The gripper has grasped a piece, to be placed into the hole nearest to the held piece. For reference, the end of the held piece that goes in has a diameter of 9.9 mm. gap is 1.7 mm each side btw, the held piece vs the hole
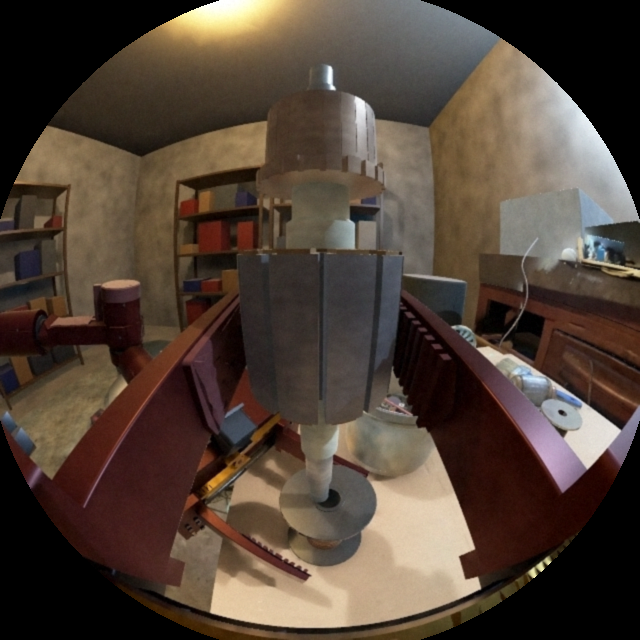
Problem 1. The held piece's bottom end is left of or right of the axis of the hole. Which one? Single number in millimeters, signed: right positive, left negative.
-5.2
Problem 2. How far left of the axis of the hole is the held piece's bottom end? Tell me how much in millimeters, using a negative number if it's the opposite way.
+5.2
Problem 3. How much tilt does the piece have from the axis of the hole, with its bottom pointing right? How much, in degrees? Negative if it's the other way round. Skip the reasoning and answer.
+1
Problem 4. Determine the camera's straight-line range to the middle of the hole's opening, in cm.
14.4 cm
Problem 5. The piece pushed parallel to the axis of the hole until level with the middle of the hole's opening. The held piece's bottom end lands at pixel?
(318, 500)
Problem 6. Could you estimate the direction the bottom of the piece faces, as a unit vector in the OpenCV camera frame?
[-0.01, 0.95, 0.31]
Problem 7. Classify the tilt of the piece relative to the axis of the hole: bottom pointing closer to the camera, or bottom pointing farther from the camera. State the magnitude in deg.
3 deg farther
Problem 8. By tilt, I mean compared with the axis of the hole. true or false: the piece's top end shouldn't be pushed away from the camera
false
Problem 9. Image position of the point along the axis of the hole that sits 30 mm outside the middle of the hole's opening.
(330, 468)
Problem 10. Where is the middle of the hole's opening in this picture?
(328, 498)
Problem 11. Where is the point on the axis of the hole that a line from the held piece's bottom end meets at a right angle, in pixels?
(328, 493)
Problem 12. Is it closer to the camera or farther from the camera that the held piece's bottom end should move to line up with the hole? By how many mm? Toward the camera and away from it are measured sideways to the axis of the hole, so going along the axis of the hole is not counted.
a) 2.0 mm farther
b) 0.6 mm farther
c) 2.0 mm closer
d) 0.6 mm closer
a
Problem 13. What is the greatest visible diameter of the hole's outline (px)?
24
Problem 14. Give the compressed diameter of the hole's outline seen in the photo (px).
19
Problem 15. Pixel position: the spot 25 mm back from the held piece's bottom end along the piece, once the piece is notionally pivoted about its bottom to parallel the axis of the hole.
(319, 470)
